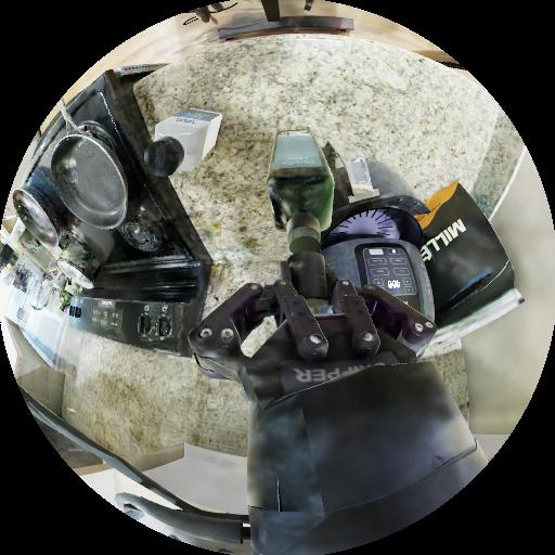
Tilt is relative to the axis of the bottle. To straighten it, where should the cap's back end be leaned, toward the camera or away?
It should be leaned toward the camera.
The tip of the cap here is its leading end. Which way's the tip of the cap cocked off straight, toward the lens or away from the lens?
Toward
